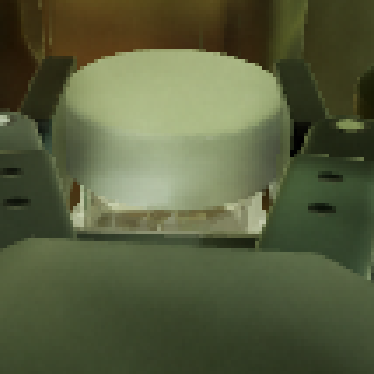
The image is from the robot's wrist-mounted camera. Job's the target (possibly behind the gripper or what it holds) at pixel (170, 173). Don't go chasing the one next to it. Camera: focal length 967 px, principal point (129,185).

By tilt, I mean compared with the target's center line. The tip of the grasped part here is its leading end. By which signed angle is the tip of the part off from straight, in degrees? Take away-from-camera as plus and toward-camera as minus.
-5°

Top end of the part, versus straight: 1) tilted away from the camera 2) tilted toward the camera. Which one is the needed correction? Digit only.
2

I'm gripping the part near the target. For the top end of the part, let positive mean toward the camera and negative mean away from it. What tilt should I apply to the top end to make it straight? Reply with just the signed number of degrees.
5
